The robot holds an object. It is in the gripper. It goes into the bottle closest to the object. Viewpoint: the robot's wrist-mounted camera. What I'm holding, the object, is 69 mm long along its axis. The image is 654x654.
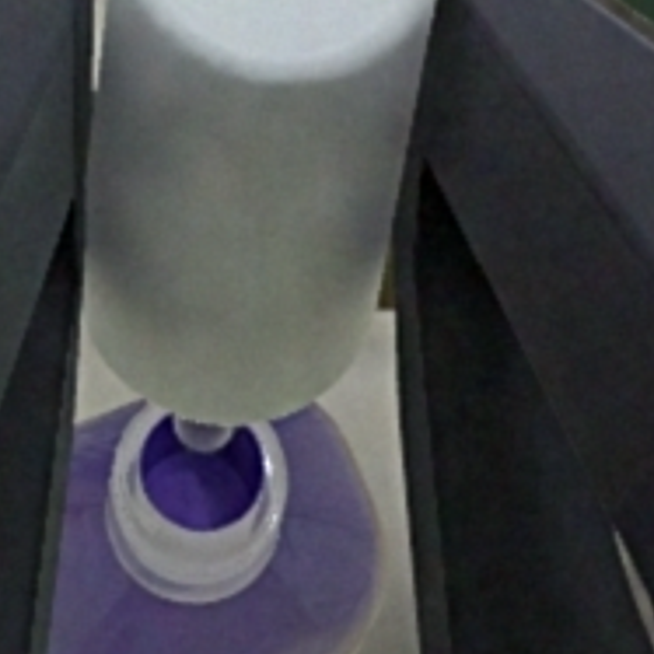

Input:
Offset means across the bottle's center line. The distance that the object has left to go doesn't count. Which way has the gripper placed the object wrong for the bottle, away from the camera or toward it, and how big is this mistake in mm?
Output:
Toward the camera, 1.7 mm.
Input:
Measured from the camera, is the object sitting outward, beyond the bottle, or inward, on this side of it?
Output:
Inward
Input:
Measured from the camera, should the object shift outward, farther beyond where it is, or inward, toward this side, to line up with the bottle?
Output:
Outward
